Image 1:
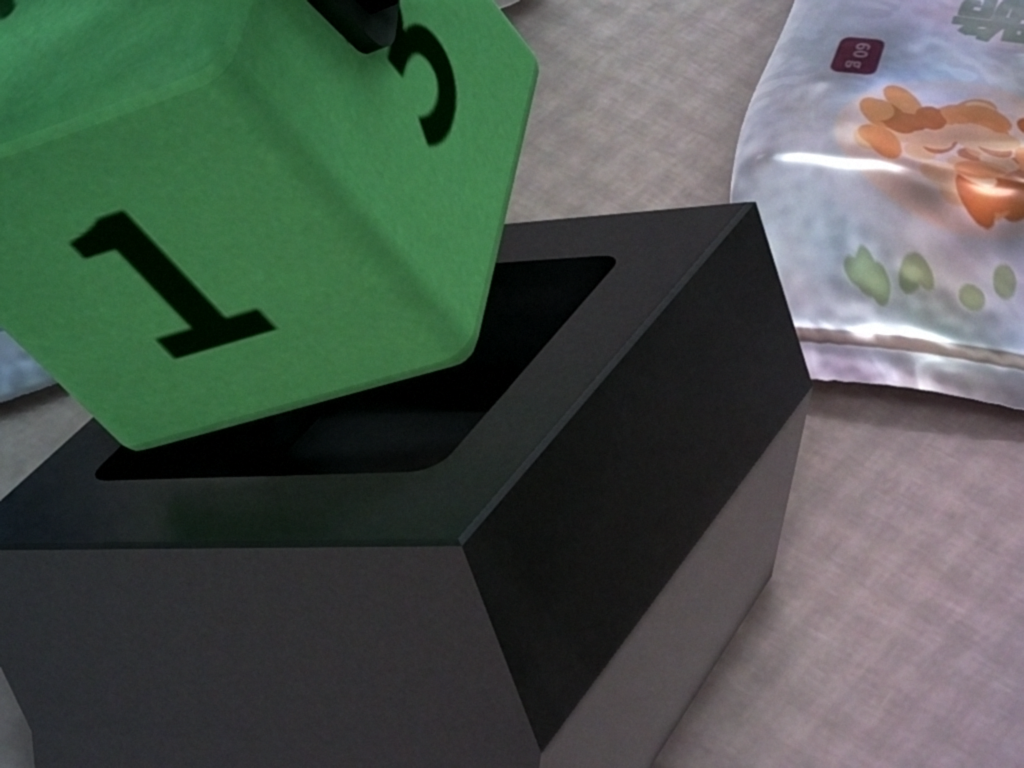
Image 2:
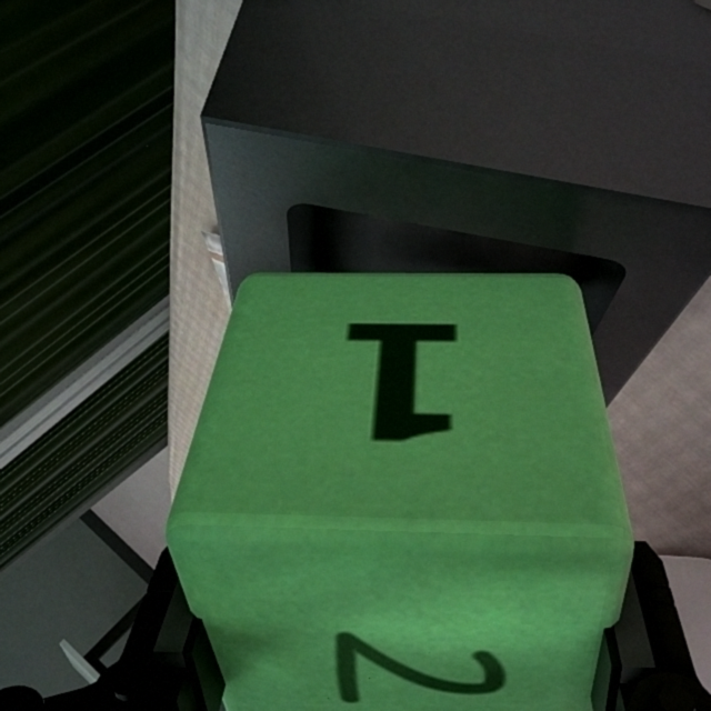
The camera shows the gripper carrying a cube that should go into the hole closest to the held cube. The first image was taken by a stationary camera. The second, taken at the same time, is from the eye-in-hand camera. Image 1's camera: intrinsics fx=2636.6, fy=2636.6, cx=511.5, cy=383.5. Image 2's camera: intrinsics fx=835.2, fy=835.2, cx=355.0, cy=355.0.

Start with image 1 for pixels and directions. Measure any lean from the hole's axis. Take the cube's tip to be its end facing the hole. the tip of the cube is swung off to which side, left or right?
right
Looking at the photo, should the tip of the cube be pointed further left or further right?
It should be pointed further left.
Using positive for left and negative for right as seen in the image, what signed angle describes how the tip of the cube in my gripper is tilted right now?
-17°
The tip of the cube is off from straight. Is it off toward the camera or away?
away
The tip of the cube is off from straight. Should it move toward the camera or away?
toward
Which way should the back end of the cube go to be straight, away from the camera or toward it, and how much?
Away from the camera, 14 degrees.
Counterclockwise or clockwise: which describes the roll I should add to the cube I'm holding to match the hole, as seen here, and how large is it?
Clockwise, 9°.
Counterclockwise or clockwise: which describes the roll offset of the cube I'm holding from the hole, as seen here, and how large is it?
Counterclockwise, 9°.
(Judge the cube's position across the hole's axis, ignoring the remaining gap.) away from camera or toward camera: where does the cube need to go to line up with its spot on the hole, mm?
away from camera, 0.9 mm
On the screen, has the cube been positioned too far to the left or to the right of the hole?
It has been positioned too far to the right.
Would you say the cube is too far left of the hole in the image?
No
